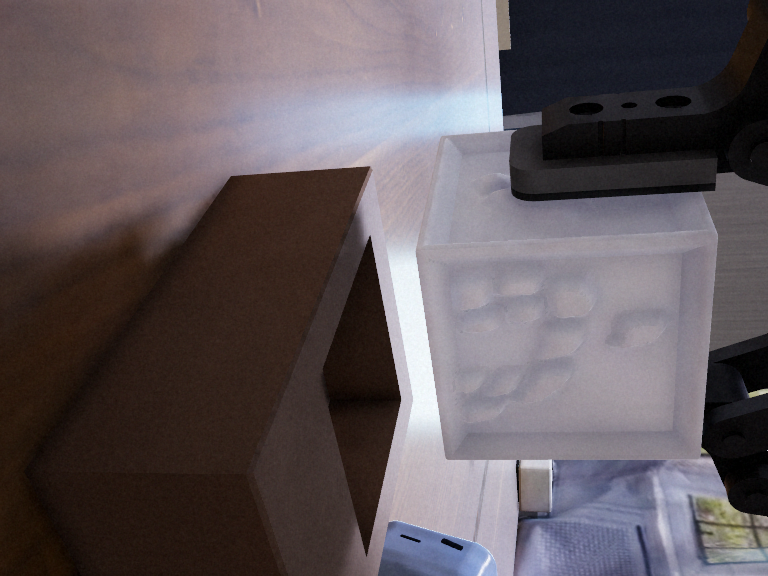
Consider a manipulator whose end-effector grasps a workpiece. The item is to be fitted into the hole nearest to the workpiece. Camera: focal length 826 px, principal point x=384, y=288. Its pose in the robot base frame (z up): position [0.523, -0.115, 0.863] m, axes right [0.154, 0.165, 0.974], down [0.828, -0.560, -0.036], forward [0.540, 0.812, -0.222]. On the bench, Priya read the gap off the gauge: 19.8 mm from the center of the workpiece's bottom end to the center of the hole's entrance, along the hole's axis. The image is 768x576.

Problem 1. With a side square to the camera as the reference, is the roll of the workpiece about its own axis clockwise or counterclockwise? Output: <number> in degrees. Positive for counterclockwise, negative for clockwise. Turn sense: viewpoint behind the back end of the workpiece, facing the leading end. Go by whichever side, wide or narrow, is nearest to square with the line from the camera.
33
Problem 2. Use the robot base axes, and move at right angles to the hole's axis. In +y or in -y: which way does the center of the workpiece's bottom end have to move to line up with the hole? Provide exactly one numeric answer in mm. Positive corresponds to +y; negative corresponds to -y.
-7.1
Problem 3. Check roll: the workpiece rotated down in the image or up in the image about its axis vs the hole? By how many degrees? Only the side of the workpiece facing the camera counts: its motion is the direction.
1 degree up
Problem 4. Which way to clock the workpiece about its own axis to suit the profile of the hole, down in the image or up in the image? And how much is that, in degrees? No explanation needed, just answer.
1 degree down
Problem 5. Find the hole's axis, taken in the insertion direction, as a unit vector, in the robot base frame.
[0.00, 0.00, -1.00]
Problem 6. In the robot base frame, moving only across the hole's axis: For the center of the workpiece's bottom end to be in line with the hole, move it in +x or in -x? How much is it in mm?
22.8 mm +x
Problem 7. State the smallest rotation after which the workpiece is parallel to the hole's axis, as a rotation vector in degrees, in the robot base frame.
[1, 0, 0]
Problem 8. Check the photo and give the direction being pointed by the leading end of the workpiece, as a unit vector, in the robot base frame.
[-0.01, -0.02, -1.00]
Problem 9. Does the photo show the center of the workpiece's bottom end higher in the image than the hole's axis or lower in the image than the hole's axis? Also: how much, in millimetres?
22.4 mm higher
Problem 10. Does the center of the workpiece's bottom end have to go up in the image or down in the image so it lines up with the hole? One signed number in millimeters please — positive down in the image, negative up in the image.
22.4
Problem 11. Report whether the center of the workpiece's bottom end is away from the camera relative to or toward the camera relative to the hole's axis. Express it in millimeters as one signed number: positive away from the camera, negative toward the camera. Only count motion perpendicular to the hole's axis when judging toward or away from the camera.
-8.2
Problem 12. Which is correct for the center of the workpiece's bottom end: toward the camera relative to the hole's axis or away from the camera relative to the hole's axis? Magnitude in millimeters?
8.2 mm toward
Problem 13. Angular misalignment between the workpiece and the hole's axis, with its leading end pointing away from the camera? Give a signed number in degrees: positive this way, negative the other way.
-1
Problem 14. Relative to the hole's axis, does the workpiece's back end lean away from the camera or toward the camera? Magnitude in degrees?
1 degree away
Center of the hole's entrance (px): x=368, y=389
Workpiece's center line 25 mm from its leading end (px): x=555, y=286
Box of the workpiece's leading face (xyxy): [414, 134, 461, 461]
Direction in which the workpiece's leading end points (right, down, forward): [-0.98, 0.04, 0.20]
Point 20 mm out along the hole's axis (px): x=451, y=389
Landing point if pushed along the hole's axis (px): x=357, y=294
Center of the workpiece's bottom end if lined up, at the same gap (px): x=450, y=389
